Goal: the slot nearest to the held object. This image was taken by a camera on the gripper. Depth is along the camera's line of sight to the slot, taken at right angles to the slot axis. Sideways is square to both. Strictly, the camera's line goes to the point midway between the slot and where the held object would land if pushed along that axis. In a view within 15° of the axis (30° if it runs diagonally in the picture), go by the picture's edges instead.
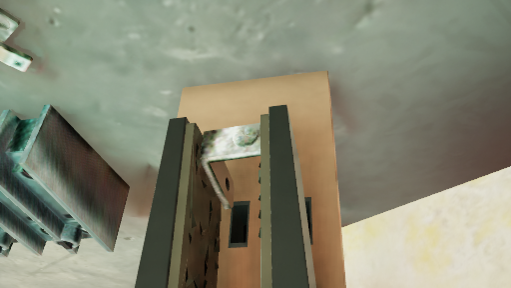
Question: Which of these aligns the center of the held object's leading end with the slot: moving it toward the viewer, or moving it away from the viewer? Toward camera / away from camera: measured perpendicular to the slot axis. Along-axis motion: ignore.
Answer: Toward

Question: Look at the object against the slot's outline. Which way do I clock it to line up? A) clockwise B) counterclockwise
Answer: A

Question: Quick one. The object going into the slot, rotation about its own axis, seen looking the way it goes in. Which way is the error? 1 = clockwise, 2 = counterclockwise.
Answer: 2

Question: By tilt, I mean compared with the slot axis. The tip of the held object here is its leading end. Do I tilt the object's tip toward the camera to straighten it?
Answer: No.

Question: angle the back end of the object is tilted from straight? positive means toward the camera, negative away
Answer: -7°
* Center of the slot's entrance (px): [239, 223]
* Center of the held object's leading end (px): [230, 198]
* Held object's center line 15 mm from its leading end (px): [214, 163]
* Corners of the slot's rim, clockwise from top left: [233, 205], [248, 204], [245, 242], [230, 243]
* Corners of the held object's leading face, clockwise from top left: [228, 185], [234, 184], [232, 211], [225, 212]
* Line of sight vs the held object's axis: 39°
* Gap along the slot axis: 9.9 mm
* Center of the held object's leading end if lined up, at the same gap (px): [230, 208]
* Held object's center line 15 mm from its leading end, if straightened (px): [214, 169]
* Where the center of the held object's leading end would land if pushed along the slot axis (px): [239, 213]
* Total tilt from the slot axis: 8°
